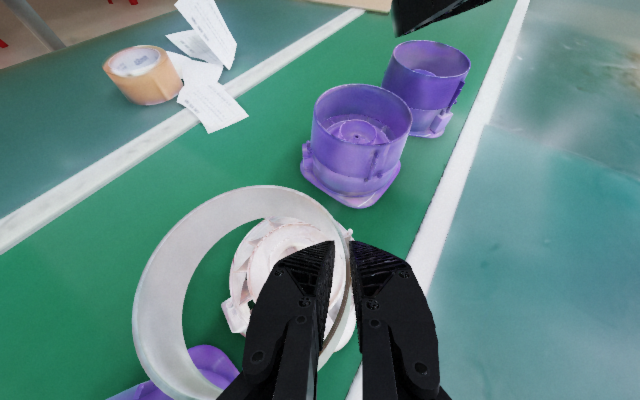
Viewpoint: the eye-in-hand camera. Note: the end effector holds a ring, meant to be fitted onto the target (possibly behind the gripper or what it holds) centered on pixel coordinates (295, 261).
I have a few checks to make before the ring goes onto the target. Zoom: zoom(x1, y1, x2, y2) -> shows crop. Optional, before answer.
zoom(100, 80, 420, 400)
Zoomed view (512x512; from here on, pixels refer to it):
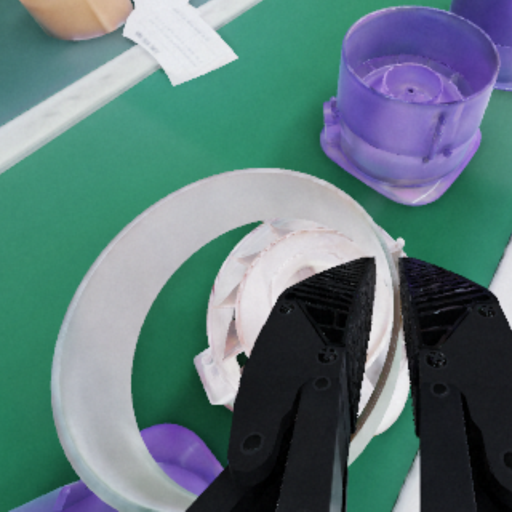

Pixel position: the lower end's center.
(267,329)

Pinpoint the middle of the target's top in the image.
(313,290)

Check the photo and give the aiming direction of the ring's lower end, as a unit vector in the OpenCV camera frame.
[0.04, 0.58, 0.81]

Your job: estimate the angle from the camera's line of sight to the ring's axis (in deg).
20

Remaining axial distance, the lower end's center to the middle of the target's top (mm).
Unclear from this far: probably 3 to 23 mm. A closer look would help.

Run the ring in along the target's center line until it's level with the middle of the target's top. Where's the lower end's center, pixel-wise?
(273,335)

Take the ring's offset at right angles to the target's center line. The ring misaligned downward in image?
Yes

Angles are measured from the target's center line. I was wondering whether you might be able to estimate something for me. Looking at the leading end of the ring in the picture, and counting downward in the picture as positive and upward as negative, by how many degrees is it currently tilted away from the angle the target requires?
+4°

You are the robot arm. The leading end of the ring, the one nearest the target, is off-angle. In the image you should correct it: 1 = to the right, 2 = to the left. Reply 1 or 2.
2

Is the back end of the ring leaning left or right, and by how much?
Left, 4°
